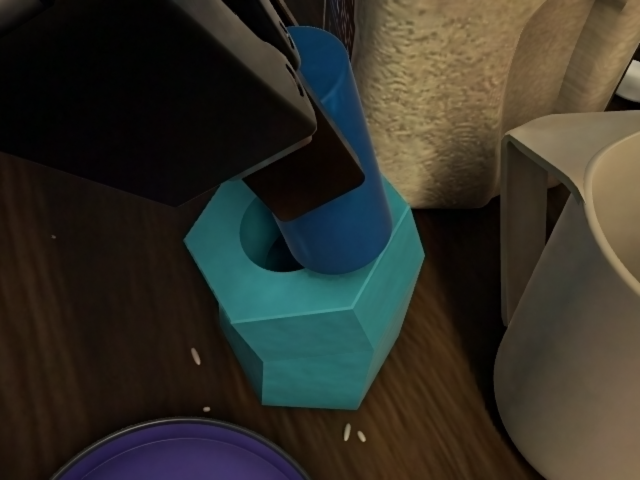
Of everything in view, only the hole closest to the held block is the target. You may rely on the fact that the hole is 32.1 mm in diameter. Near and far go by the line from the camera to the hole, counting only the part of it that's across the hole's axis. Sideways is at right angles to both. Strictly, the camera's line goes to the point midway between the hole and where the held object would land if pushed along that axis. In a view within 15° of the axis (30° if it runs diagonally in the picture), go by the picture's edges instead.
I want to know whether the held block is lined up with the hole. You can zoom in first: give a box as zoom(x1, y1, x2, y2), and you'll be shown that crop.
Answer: zoom(150, 40, 540, 430)
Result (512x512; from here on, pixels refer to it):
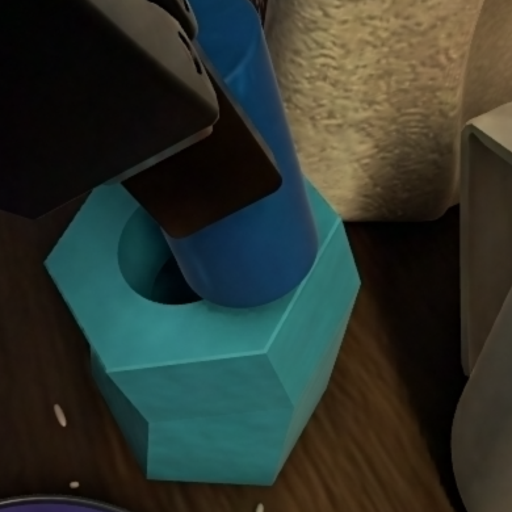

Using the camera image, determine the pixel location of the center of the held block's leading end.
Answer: (249, 250)

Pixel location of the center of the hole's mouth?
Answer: (186, 240)

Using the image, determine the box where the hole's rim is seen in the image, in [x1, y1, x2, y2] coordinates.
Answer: [117, 180, 257, 304]

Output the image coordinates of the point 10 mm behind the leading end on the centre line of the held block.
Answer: (239, 221)

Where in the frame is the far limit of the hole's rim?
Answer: (161, 189)

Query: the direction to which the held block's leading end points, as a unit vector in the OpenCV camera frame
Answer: [0.24, 0.57, 0.79]

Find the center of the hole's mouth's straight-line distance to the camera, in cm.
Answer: 22.1 cm

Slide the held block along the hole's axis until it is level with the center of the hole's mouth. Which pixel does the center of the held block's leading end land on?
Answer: (253, 259)

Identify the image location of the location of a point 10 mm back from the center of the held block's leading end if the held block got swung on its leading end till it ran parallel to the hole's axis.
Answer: (237, 224)

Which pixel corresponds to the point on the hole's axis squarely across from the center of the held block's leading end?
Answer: (181, 231)

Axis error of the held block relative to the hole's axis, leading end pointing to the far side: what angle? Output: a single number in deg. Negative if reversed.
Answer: -2.7

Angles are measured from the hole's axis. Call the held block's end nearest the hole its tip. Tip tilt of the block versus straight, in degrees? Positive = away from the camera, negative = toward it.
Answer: -2.7°

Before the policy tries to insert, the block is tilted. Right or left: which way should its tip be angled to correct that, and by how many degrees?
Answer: Right, 2.8 degrees

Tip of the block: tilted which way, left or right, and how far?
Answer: 2.8° to the left

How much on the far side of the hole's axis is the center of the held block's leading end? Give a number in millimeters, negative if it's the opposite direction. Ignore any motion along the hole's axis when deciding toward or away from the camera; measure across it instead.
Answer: -12.6
